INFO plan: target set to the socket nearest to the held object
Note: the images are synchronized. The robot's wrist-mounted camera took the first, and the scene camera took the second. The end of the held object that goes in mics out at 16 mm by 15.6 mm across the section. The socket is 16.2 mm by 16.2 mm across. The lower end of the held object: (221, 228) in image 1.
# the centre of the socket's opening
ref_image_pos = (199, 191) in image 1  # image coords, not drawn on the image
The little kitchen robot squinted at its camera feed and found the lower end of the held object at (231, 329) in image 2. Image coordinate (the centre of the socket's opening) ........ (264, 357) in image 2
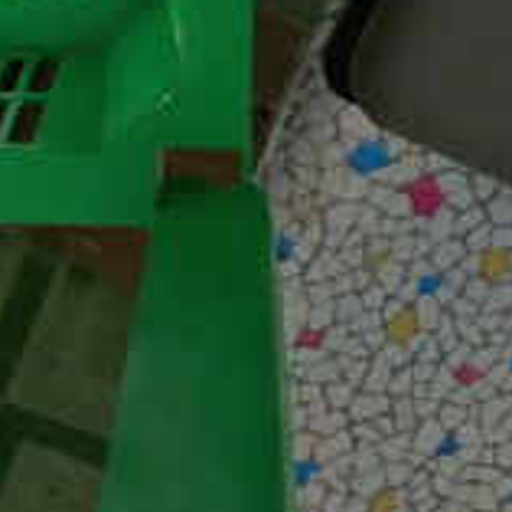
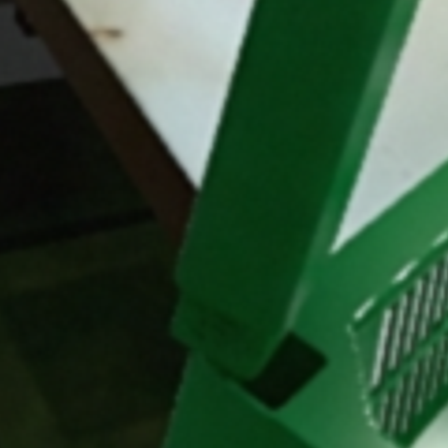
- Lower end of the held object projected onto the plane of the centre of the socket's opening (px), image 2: (224, 351)

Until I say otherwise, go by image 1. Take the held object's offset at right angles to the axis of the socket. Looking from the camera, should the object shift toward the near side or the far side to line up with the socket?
Near side

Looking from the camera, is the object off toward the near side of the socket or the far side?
Far side
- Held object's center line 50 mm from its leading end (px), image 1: (216, 349)
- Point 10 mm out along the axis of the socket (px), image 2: (279, 311)
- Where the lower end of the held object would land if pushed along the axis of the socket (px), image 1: (221, 219)
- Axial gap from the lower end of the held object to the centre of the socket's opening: 4.8 mm
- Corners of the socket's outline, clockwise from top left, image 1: (154, 147), (244, 150), (242, 234), (154, 232)

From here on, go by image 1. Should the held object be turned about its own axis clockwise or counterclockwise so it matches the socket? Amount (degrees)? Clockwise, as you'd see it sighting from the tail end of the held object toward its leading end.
Clockwise, 10.8°

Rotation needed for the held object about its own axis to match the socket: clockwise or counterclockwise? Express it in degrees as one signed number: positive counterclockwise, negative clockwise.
-10.8

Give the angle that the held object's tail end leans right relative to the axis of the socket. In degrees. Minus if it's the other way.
-0.2

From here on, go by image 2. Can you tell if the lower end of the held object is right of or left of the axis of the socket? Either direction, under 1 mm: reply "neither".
Left

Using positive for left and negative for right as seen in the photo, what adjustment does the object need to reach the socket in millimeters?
-6.5 mm
